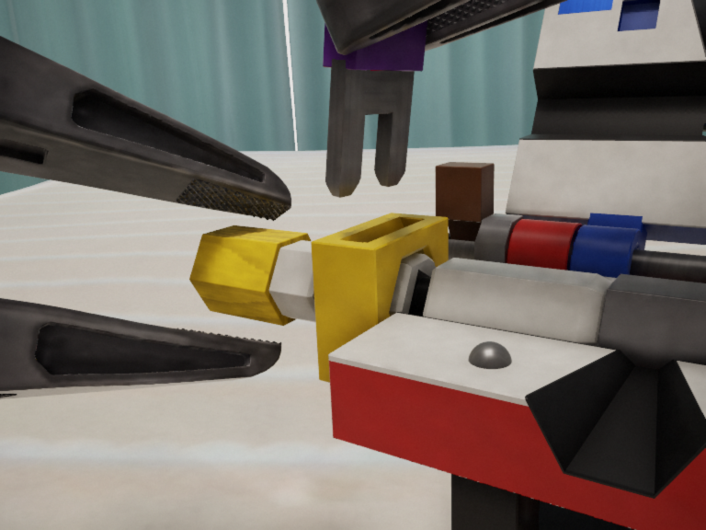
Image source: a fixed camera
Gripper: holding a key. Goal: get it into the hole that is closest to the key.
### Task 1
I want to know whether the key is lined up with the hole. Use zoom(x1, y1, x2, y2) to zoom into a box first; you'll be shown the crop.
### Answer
zoom(220, 0, 550, 330)
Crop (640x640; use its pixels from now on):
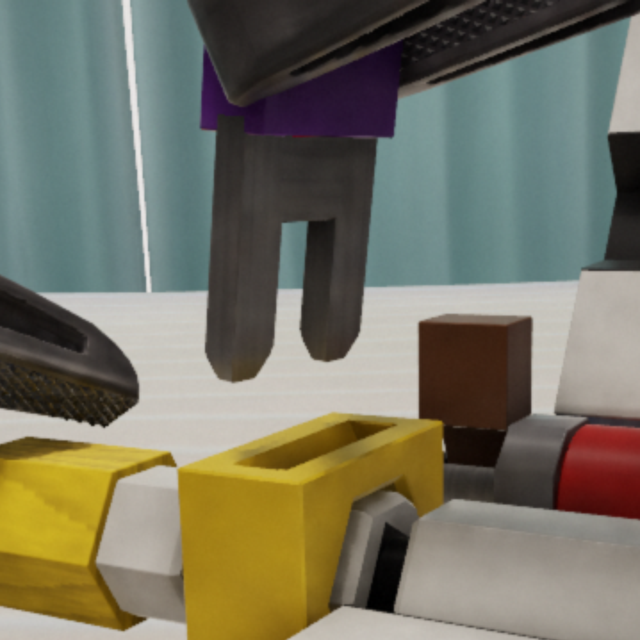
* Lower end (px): x=284, y=368
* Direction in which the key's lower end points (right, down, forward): [-0.06, 0.95, 0.31]
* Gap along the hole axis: 8 mm
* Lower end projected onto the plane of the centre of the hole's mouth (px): x=287, y=439

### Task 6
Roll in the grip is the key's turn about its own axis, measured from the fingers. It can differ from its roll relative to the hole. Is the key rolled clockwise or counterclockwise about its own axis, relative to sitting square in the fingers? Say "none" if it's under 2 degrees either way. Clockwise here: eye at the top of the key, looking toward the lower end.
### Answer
Clockwise

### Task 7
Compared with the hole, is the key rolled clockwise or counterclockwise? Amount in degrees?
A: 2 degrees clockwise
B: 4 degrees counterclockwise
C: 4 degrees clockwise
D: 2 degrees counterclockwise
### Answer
C

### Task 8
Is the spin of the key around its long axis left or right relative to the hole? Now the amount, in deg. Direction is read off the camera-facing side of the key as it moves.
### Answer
Left, 4 degrees

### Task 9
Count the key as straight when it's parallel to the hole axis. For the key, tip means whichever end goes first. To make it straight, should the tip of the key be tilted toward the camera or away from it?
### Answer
The tip should be tilted 3° toward the camera.

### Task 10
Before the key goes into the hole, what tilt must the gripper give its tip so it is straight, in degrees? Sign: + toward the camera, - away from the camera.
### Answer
+3°

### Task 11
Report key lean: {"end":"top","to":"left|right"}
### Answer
{"end":"top","to":"right"}

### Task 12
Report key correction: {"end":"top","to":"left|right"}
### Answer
{"end":"top","to":"left"}

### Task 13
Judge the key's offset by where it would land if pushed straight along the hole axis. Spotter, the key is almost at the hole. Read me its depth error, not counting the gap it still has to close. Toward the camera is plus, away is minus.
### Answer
-2 mm
